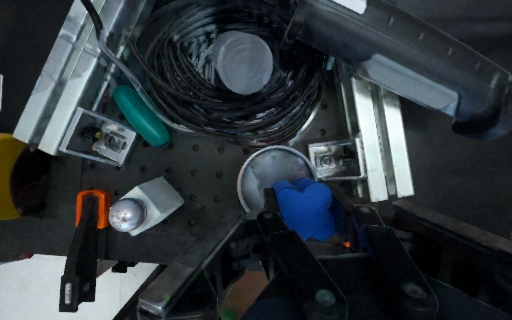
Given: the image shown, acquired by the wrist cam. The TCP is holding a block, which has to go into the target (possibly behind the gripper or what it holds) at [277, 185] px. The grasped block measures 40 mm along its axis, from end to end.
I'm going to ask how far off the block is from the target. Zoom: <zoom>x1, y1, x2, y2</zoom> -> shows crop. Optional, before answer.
<zoom>210, 120, 390, 300</zoom>
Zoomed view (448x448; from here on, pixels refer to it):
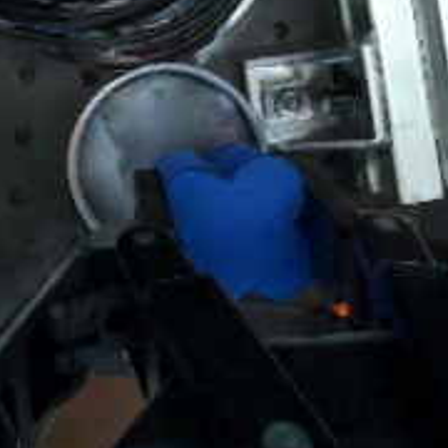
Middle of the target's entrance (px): (168,163)
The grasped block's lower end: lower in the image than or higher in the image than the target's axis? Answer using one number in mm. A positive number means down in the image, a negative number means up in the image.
12.4
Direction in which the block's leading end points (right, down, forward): [-0.02, -0.01, 1.00]
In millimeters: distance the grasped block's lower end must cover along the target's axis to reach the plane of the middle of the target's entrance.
Hard to tell from nearly end-on: roughly 0 to 16 mm. A side view would settle it.
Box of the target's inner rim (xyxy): [79, 73, 257, 252]
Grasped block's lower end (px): (210,204)
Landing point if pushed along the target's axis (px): (207,201)
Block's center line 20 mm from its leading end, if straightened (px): (223,218)
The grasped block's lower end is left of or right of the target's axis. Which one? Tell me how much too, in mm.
12.6 mm right
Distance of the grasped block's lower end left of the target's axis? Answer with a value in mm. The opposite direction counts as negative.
-12.6
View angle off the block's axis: 14°
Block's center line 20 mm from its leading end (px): (222,217)
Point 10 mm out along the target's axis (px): (172,167)
